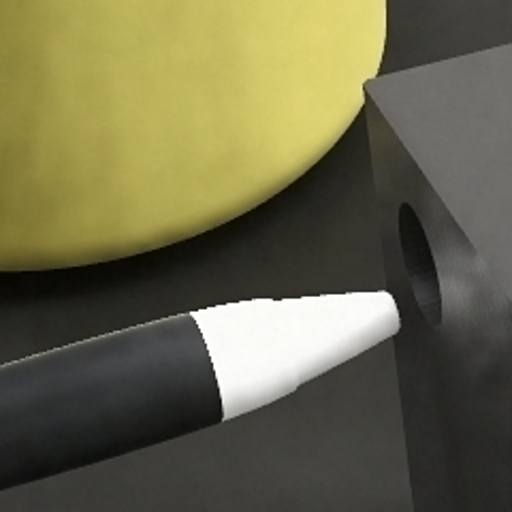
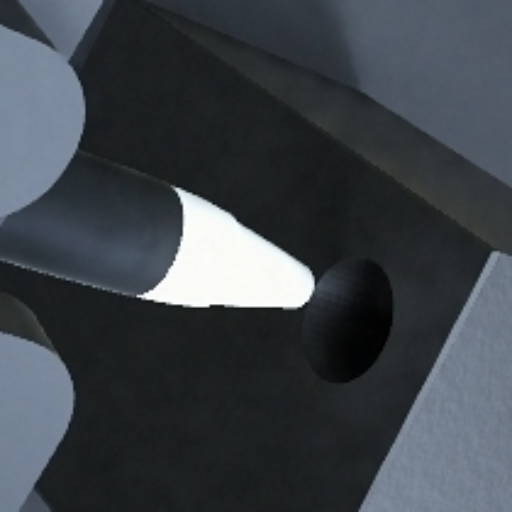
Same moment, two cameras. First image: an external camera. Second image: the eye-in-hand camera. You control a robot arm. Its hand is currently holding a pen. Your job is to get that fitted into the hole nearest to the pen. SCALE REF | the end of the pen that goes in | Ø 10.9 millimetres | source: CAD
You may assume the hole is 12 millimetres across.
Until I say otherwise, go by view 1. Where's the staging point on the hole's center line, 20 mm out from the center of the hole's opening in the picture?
[211, 320]
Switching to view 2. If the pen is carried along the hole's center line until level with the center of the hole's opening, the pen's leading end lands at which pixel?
[323, 294]
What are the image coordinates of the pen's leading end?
[301, 287]
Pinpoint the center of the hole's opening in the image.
[347, 319]
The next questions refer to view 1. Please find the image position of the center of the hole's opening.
[420, 265]
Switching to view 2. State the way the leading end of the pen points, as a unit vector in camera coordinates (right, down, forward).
[0.77, 0.32, 0.56]
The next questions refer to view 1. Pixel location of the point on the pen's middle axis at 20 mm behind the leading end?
[187, 372]
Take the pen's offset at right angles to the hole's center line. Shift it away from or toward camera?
Toward
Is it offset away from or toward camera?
Away
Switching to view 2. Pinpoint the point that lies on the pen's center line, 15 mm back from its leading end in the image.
[177, 247]
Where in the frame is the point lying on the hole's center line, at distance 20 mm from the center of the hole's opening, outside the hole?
[183, 267]
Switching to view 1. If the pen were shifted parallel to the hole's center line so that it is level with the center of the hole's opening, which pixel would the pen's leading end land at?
[423, 303]
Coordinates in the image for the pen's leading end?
[393, 311]
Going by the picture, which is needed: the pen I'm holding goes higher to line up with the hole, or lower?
higher
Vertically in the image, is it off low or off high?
Low
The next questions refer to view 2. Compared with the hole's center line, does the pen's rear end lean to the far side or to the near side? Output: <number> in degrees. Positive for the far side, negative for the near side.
1.5
